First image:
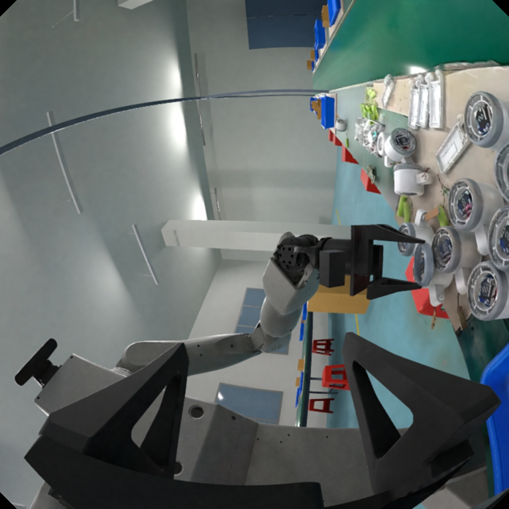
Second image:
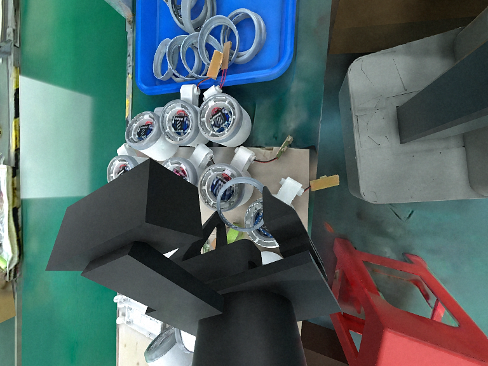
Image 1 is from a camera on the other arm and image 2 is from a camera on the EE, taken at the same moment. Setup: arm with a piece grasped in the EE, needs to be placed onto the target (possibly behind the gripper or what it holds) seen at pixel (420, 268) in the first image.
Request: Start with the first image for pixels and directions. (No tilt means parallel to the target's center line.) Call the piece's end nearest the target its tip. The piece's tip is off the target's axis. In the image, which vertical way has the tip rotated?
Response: Up
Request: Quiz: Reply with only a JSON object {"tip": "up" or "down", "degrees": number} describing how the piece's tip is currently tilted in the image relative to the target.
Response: {"tip": "up", "degrees": 3}
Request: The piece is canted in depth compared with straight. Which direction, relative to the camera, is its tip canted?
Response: Toward the camera
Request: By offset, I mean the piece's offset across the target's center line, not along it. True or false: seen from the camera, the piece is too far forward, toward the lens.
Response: True
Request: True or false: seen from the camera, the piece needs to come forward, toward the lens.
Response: False
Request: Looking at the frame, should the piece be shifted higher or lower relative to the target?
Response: Lower
